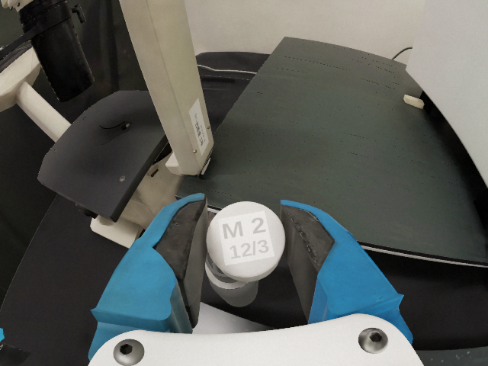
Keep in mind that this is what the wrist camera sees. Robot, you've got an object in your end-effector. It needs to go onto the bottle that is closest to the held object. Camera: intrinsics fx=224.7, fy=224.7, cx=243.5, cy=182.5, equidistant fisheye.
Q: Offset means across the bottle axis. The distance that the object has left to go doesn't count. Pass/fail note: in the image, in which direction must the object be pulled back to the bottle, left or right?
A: Left
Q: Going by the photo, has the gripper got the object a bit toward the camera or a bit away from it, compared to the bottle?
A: A bit toward the camera, 11.2 mm.
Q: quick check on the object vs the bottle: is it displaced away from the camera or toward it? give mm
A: toward the camera, 11.2 mm
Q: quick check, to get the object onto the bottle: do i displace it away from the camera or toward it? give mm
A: away from the camera, 11.2 mm
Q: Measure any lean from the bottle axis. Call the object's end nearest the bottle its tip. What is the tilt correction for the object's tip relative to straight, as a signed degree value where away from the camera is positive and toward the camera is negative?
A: -9°
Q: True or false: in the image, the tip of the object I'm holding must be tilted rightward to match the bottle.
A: False
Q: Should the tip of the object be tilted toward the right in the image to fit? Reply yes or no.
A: no
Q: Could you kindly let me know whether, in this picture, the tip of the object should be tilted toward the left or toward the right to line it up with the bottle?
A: The tip should be tilted toward the left.
